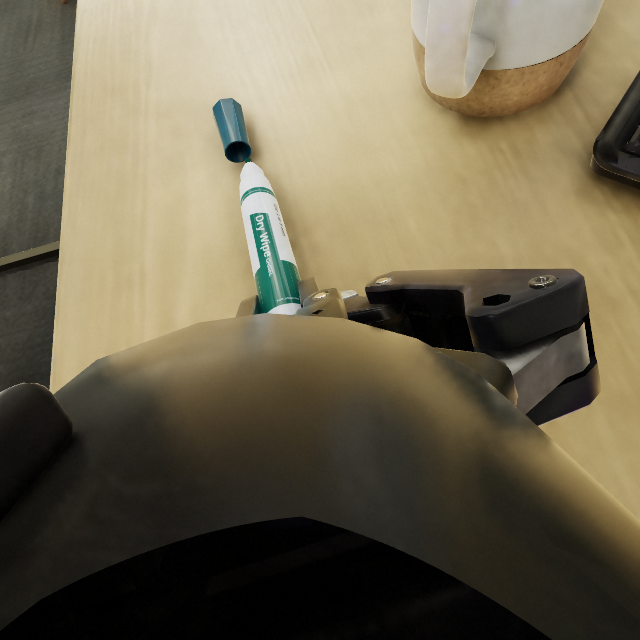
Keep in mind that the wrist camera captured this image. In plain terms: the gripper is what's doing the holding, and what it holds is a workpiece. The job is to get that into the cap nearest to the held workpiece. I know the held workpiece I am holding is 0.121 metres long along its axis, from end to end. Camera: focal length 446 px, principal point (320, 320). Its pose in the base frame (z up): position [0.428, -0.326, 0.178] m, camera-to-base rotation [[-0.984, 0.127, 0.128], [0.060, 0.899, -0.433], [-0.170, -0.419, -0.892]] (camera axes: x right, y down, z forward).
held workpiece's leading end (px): (248, 160)
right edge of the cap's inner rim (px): (249, 149)
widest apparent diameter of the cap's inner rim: 24 px
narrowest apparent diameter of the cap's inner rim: 20 px
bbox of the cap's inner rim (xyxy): [225, 141, 250, 161]
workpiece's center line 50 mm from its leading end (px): (263, 219)
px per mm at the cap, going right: 1.9
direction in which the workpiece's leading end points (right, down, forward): [-0.23, -0.77, 0.60]
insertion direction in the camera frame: [-0.26, -0.85, 0.46]
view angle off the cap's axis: 40 degrees
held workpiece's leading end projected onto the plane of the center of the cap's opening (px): (246, 152)
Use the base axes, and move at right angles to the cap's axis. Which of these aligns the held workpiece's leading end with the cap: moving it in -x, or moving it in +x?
+x
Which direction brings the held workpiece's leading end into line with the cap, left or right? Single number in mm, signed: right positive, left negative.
-4.2
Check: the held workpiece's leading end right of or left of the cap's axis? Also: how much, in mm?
right, 4.2 mm
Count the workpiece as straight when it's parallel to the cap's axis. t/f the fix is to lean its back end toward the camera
false
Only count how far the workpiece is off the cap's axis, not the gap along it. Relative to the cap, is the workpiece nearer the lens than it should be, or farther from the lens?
Farther
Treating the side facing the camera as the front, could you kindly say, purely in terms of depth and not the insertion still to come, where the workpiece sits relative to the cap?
Behind it
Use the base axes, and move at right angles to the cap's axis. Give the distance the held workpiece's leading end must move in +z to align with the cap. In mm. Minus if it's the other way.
+2.1
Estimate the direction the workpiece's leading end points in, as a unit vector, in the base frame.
[0.21, -0.96, -0.17]
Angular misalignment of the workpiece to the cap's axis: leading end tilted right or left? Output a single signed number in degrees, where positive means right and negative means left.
+1
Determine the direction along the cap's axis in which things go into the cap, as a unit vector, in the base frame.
[0.21, -0.98, -0.01]
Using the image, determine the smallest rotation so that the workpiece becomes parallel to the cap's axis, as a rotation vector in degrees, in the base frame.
[-9, -2, 0]
